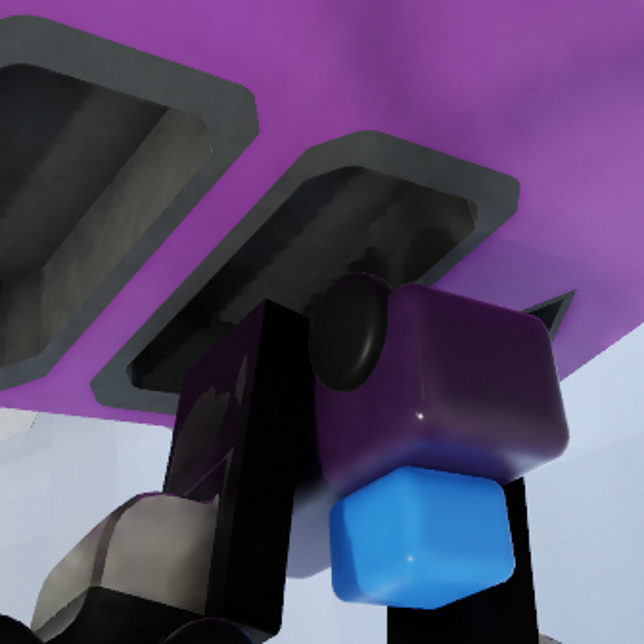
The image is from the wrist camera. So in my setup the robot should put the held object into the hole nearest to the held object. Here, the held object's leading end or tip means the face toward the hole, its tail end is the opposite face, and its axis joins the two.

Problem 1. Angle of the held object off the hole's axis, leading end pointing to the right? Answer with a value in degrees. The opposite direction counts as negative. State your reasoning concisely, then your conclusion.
Leading end at (345, 353)
30 mm back along its center line: (360, 590)
If it were straight, that would be at (388, 581)
The difference has a component of 28.2 px to the left
At about 8.39 px/mm, that's 28.2 / 8.39 = 3.4 mm
Its tail end leans asin(3.4 / 30) = 7° that way, so its leading end points to the right
Answer: 7

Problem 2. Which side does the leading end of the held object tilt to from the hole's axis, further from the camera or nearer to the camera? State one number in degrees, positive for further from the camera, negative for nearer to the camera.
-3

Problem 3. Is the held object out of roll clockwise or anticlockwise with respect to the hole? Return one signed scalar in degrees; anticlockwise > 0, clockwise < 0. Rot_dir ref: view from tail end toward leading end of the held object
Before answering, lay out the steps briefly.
Across its leading end, its midline runs from (257, 333) to (424, 370)
Matched to the hole, that would run from (258, 332) to (423, 371)
So it's rolled about 1° anticlockwise
Answer: 1

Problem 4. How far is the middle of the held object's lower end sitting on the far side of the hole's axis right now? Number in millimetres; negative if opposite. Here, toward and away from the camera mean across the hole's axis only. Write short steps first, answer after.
Leading end at (345, 353), hole at (295, 300)
Gap along the axis ≈ 9.5 mm
Pushed straight in, it lands at (334, 294)
Its miss has a component of 1.1 px further from the camera
Scale that way ≈ 3.57 px/mm
Offset = 1.1 / 3.57 = 0.3 mm
Answer: 0.3
